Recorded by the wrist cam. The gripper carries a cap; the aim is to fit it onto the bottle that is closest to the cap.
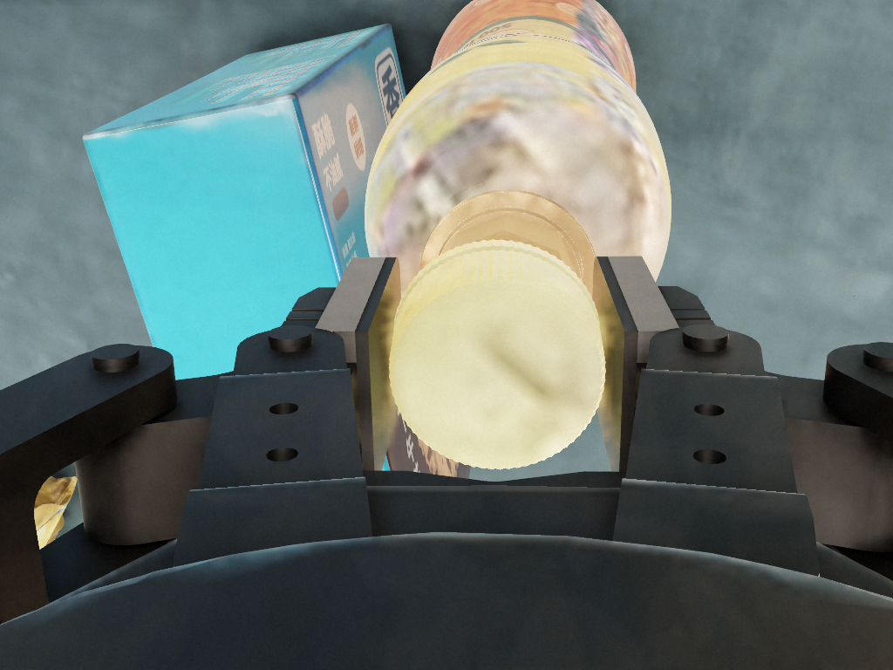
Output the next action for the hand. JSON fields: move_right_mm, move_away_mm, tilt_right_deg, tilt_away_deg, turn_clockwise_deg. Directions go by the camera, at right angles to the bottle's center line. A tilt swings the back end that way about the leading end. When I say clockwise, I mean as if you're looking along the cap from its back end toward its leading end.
{"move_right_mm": 0.2, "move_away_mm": 2.7, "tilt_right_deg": -4, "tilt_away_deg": -1, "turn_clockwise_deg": 0}
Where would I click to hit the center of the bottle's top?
(504, 302)
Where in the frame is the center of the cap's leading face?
(496, 336)
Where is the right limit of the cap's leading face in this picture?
(598, 353)
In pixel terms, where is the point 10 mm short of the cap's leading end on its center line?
(495, 366)
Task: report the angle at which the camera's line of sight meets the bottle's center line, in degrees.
21
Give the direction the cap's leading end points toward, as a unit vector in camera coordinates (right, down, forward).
[0.05, -0.40, 0.91]
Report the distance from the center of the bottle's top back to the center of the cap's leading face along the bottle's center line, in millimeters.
21.9
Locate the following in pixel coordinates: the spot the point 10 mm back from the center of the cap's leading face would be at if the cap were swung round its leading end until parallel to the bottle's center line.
(491, 364)
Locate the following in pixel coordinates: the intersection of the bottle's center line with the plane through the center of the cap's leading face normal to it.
(494, 353)
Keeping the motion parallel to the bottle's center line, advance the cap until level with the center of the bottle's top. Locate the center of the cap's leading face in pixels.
(506, 286)
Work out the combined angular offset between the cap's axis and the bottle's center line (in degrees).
4
